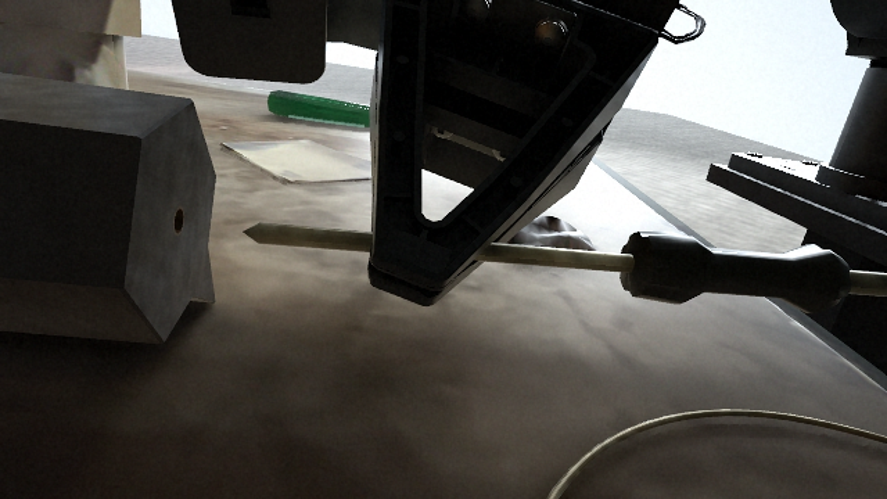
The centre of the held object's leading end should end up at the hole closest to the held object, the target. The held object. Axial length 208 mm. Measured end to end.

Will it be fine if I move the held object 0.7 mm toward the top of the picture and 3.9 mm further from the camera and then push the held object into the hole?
Not yet. Swing the held object's rear end 5° nearer to the camera, pivoting on its leading end. Then make that move, and slide it straight in.
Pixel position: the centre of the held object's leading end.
(242, 231)
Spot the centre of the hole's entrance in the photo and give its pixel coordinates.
(179, 221)
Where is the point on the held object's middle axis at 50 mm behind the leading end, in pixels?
(501, 253)
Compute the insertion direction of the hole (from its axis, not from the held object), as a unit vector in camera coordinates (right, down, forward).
[-0.99, -0.11, -0.12]
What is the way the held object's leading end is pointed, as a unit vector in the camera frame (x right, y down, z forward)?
[-0.98, -0.08, -0.20]
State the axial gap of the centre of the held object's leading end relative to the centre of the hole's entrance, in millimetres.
12.6 mm
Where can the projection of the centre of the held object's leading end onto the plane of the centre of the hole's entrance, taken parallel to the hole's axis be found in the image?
(171, 223)
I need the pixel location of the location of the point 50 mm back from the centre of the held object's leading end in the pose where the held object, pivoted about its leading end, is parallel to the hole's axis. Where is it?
(505, 260)
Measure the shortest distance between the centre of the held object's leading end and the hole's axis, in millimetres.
3.9 mm
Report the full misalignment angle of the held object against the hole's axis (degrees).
5°
